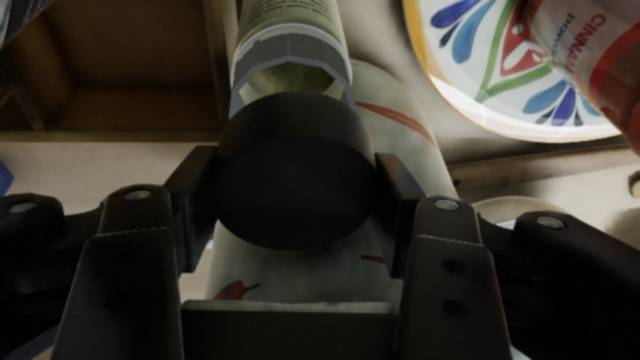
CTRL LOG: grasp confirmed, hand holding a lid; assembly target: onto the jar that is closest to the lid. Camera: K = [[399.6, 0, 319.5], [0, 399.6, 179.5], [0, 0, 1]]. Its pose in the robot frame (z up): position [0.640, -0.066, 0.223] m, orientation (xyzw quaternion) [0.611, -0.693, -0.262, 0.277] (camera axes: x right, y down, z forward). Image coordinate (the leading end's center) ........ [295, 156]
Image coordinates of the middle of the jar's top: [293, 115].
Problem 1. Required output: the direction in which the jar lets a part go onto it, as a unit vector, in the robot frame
[0.00, 0.00, -1.00]
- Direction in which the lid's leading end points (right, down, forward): [-0.06, -0.70, 0.71]

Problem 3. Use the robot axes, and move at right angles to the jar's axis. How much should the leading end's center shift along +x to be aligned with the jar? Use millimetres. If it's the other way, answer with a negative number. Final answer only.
4.3
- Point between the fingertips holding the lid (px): [296, 176]

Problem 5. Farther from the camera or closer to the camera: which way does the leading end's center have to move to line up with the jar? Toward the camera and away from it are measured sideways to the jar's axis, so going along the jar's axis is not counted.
Closer

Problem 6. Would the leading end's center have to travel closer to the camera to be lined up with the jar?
Yes

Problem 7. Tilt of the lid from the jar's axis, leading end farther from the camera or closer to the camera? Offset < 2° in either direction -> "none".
none

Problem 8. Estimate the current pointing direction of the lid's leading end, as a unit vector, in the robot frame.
[0.00, 0.00, -1.00]
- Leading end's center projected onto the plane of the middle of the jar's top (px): [294, 125]
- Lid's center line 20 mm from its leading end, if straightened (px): [296, 202]
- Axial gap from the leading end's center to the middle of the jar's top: 16.9 mm
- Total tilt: 0°
